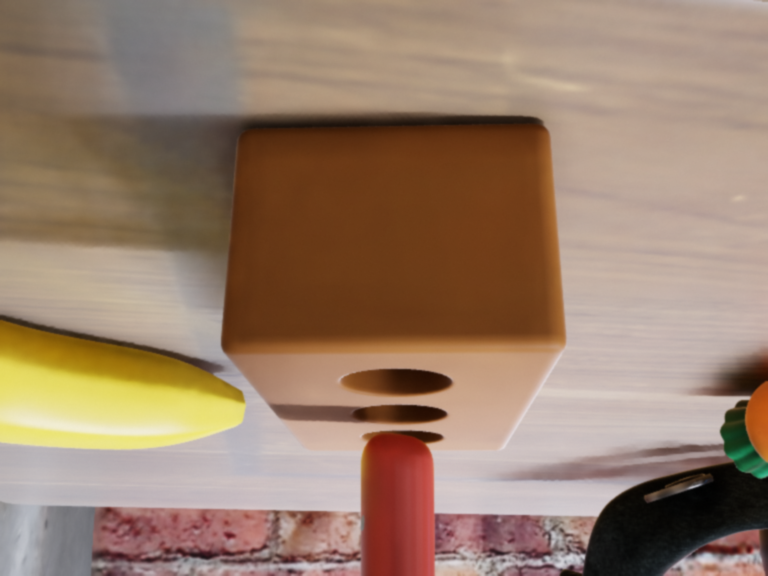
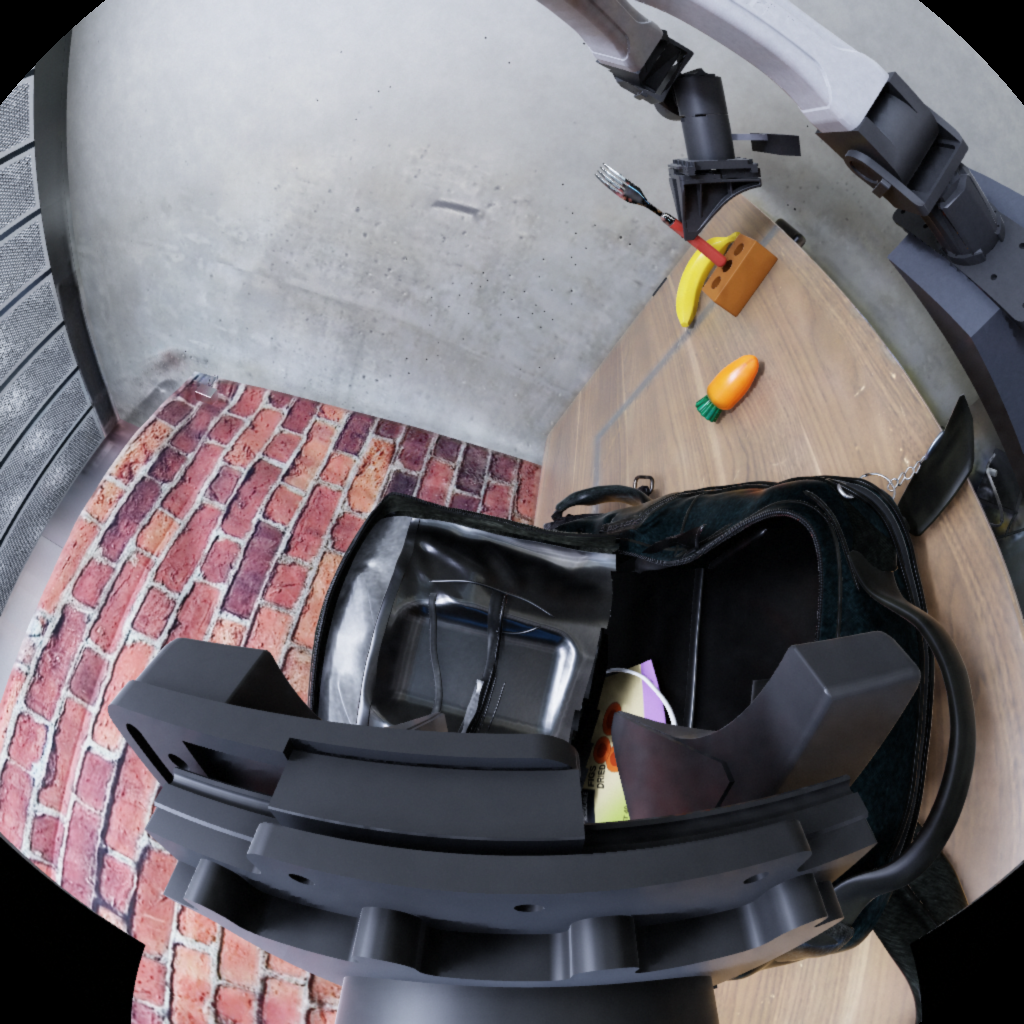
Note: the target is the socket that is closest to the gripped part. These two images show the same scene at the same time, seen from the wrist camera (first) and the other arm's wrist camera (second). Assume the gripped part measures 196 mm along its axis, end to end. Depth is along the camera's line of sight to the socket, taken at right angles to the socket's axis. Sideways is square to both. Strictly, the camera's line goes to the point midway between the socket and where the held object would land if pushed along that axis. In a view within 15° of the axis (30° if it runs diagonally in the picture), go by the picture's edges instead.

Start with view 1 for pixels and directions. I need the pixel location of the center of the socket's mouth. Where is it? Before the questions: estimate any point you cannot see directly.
(399, 414)
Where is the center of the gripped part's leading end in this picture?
(397, 436)
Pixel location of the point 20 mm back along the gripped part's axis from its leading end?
(389, 534)
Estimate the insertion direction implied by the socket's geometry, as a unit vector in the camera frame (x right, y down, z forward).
[0.01, -0.93, 0.36]
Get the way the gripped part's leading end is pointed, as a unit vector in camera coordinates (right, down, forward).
[0.08, -0.89, 0.44]
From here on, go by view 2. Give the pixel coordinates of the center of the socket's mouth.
(727, 266)
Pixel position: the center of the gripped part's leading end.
(724, 264)
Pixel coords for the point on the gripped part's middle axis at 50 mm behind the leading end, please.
(695, 239)
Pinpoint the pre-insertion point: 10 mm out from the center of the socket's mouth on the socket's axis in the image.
(721, 261)
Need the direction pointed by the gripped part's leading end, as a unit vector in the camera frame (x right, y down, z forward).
[0.85, 0.45, 0.26]
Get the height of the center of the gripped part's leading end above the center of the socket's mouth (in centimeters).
0.45 cm
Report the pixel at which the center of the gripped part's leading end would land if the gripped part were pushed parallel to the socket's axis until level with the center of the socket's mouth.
(727, 266)
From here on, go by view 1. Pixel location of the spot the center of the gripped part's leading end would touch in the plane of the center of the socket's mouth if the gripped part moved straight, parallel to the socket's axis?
(397, 414)
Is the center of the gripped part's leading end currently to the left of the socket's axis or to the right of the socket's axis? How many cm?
left, 0.05 cm
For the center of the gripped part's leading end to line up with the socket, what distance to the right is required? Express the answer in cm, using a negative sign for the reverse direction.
0.05
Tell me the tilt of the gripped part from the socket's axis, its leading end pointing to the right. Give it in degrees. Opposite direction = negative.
4.3
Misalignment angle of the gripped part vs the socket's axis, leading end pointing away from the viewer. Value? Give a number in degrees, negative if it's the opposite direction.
5.3
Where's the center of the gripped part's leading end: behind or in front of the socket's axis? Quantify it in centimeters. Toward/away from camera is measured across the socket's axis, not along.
behind, 0.04 cm
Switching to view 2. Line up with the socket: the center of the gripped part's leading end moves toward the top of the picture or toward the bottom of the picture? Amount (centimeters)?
up, 0.04 cm
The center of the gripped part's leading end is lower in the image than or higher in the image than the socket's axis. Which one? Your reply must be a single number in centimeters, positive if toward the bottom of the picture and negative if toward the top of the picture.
0.04
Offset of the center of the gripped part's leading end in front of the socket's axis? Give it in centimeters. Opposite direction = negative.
-0.05
